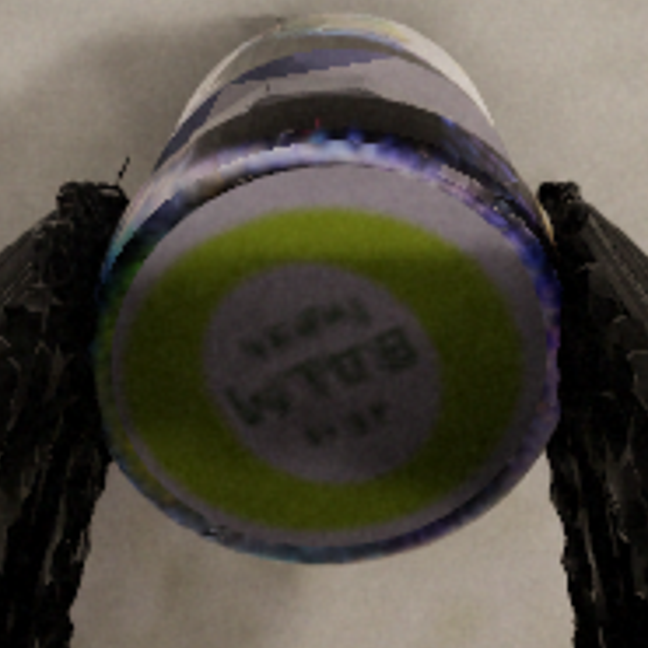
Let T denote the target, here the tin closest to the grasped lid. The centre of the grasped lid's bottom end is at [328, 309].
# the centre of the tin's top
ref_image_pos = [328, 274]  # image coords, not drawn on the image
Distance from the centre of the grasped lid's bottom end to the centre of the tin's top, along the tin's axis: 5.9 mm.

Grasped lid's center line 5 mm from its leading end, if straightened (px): [328, 340]
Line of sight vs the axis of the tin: 26°
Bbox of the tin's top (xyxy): [143, 89, 513, 456]
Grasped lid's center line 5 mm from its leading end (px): [327, 351]
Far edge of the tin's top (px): [323, 461]
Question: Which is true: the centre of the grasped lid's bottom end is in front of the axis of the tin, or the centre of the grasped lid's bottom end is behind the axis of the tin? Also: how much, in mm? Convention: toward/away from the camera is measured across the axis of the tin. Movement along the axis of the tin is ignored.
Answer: 0.3 mm behind
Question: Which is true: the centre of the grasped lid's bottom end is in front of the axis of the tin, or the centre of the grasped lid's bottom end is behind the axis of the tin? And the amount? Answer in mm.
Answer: 0.3 mm behind
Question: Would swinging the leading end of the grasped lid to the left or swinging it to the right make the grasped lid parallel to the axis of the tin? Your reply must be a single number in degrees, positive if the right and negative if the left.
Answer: -1
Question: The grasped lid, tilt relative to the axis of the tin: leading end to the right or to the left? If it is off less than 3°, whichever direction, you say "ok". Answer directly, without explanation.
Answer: ok
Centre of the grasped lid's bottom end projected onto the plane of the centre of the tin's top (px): [329, 277]
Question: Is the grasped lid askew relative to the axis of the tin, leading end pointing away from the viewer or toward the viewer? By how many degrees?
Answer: 11° toward
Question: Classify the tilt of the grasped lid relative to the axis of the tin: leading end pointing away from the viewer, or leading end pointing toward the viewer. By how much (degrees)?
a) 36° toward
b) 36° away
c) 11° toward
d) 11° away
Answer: c
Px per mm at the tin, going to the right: 10.6
